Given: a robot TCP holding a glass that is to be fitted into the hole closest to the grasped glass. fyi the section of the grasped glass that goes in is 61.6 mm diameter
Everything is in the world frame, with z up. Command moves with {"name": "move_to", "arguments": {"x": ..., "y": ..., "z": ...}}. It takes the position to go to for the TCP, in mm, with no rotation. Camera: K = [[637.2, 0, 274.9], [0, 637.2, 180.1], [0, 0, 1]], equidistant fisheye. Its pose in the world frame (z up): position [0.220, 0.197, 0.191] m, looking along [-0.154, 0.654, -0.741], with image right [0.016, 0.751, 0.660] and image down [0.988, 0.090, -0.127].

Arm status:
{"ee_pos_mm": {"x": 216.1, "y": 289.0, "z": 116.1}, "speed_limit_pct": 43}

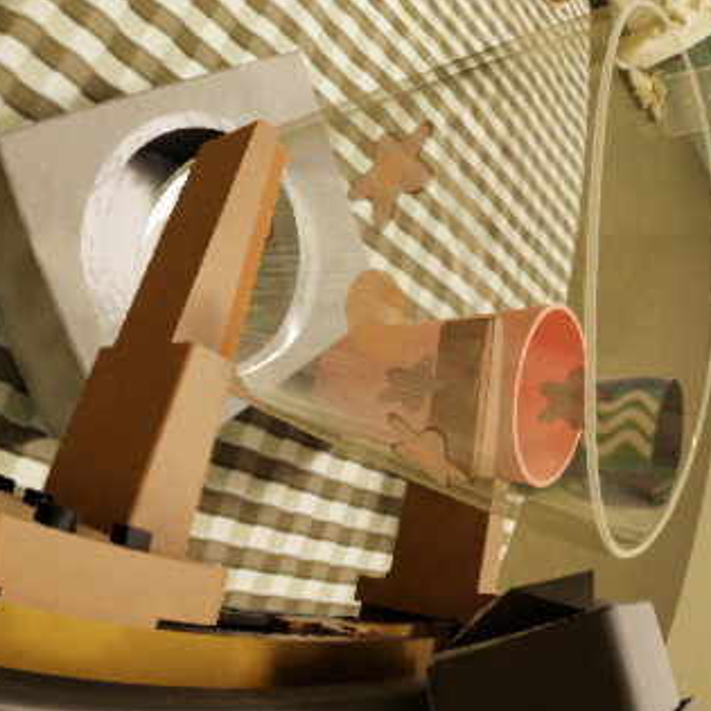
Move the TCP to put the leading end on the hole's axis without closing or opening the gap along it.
{"name": "move_to", "arguments": {"x": 211.5, "y": 294.3, "z": 116.1}}
